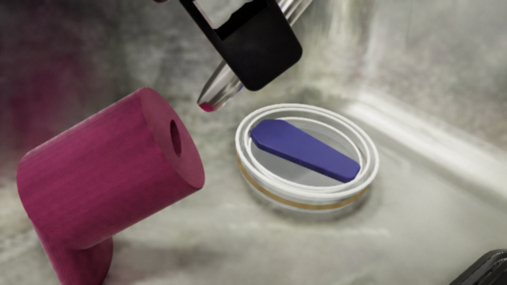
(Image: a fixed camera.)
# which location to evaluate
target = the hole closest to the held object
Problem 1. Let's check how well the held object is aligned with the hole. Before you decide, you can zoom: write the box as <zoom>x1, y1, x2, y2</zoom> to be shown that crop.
<zoom>130, 0, 370, 240</zoom>
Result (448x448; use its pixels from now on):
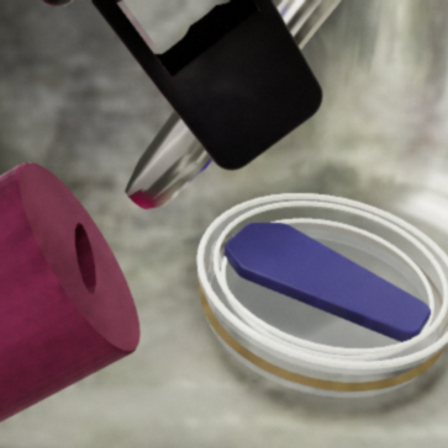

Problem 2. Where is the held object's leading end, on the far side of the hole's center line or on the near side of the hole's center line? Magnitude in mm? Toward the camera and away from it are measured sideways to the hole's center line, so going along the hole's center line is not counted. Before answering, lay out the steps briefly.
Leading end at [136, 198], hole at [85, 256]
Gap along the axis ≈ 16.3 mm
Pushed straight in, it lands at [66, 237]
Its miss has a component of 6.3 px to the near side
Scale that way ≈ 1.4 px/mm
Offset = 6.3 / 1.4 = 4.5 mm
Answer: near side, 4.5 mm

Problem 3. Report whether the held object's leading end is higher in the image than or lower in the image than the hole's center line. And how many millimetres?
higher, 5.2 mm

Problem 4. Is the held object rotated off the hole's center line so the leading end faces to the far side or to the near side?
far side

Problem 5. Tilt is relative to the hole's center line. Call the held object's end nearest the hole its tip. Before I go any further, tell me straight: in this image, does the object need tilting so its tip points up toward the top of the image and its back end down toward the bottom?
Yes

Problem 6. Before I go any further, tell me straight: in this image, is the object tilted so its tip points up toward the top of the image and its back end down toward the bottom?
No
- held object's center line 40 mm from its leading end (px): [273, 40]
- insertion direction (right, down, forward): [-0.88, 0.47, 0.09]
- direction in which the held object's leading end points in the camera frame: [-0.66, 0.69, 0.29]
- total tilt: 21°
